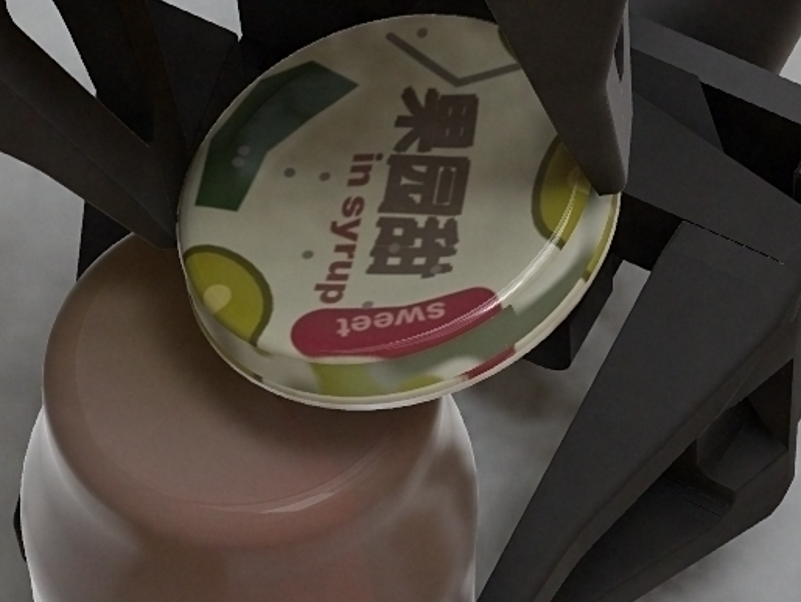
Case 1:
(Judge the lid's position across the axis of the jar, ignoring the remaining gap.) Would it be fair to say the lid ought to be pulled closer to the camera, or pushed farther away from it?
pulled

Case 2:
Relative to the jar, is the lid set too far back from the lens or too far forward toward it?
Too far back from the lens, 8.0 mm.

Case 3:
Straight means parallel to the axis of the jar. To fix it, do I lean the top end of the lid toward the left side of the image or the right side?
Right side

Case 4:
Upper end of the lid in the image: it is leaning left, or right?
left

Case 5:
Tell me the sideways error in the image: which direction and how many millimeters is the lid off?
Right, 21.6 mm

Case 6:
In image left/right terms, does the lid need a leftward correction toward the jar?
Yes

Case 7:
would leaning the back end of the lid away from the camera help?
no

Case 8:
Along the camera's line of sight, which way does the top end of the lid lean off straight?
Away from the camera
